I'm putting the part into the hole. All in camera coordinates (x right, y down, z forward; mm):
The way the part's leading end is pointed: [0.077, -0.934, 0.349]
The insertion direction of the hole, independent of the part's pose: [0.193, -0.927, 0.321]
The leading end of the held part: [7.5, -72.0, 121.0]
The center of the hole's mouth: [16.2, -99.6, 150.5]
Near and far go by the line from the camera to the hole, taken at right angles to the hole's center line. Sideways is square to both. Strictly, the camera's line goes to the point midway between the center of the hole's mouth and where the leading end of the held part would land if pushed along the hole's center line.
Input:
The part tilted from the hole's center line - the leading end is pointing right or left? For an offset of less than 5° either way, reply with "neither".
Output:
Left

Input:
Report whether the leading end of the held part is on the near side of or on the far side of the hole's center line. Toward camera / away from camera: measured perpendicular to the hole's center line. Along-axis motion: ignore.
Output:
Near side

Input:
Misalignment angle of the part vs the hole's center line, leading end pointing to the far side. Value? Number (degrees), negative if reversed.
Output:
2
